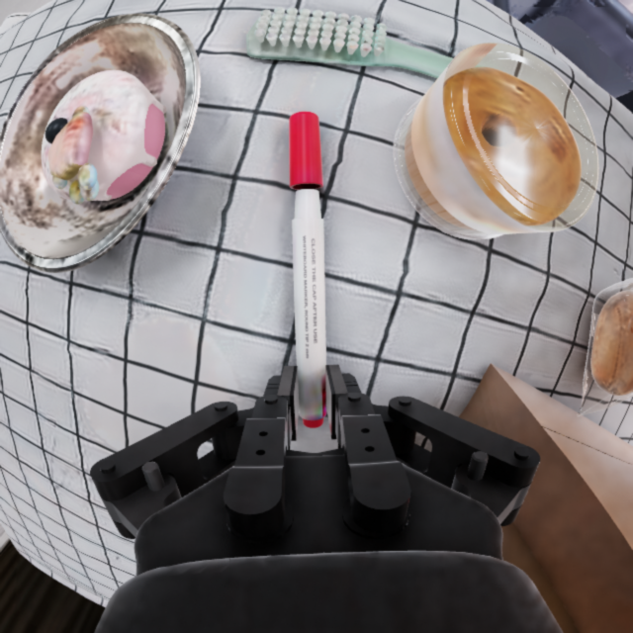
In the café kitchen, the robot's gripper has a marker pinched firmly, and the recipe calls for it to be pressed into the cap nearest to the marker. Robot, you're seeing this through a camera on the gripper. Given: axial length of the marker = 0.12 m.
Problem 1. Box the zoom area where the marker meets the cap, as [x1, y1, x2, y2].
[250, 170, 380, 300]
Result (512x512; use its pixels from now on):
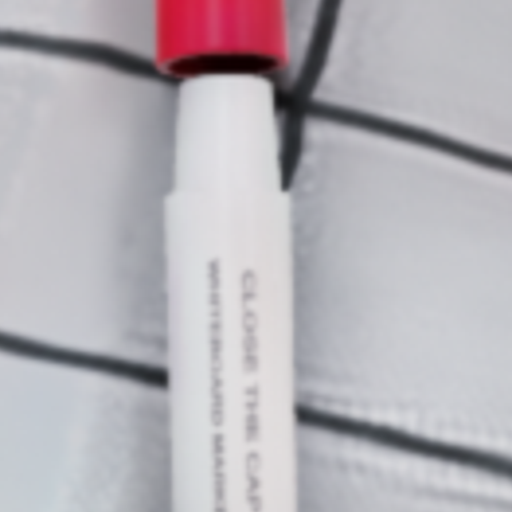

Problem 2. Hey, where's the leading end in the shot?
[225, 83]

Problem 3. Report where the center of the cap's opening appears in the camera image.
[222, 65]

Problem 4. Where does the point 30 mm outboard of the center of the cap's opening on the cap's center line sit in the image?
[231, 310]

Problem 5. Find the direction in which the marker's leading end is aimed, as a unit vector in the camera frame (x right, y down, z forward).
[-0.02, -0.98, -0.18]

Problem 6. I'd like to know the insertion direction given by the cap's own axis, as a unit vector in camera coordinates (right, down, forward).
[-0.04, -0.98, -0.20]

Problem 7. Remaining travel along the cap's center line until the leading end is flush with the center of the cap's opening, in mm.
1.9 mm

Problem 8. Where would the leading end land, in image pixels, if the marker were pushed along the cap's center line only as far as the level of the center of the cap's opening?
[224, 68]

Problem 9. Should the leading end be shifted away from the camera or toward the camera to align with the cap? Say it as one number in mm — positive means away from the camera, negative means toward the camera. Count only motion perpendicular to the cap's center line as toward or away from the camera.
-1.6
